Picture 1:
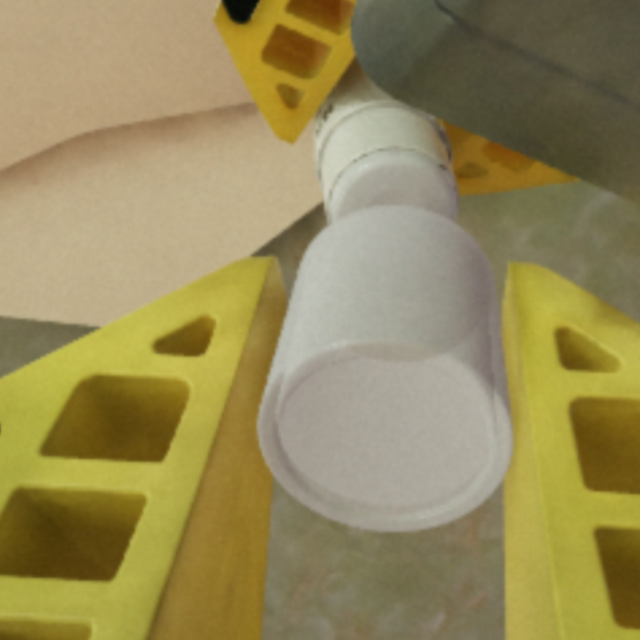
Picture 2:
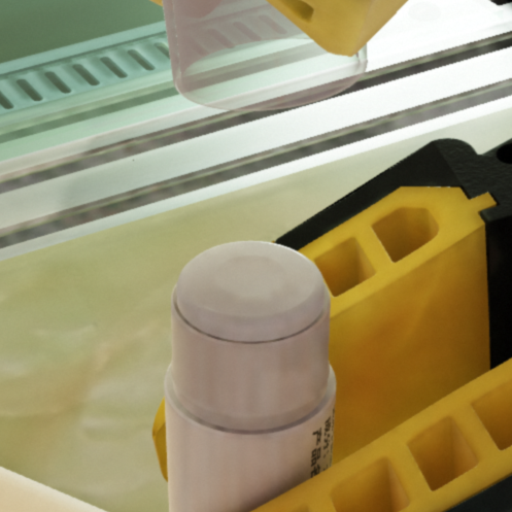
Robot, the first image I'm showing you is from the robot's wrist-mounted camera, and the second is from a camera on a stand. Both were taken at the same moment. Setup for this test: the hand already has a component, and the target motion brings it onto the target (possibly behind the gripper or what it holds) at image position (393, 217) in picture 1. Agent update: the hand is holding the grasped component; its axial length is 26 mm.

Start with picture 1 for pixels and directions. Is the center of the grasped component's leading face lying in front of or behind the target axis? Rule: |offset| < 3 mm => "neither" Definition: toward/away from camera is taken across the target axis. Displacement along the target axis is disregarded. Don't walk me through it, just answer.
In front
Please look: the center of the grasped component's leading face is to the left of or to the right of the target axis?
Left
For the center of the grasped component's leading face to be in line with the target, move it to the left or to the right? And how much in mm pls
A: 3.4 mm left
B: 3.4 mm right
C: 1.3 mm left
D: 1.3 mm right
D
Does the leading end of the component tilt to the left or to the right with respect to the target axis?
Right
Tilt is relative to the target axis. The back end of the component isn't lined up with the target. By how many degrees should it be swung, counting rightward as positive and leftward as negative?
+8°
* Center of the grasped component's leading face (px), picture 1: (395, 289)
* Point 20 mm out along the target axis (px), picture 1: (406, 290)
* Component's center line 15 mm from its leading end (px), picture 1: (389, 368)
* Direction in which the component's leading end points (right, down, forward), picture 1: [0.09, -0.42, 0.90]
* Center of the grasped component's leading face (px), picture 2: (270, 72)
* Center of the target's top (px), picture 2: (249, 275)
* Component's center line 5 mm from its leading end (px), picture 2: (266, 36)
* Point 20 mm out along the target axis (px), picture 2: (248, 148)
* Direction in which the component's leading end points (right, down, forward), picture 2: [0.11, 0.82, 0.56]
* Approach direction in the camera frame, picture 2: [0.03, 0.76, 0.64]
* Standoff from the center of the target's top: 27.9 mm
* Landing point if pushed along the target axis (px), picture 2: (270, 252)
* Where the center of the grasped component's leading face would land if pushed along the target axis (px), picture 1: (380, 185)
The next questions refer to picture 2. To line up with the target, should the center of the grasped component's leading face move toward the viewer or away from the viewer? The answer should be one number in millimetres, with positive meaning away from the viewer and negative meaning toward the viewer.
-5.6
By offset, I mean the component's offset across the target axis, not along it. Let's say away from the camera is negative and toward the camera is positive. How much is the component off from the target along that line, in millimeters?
-5.6 mm
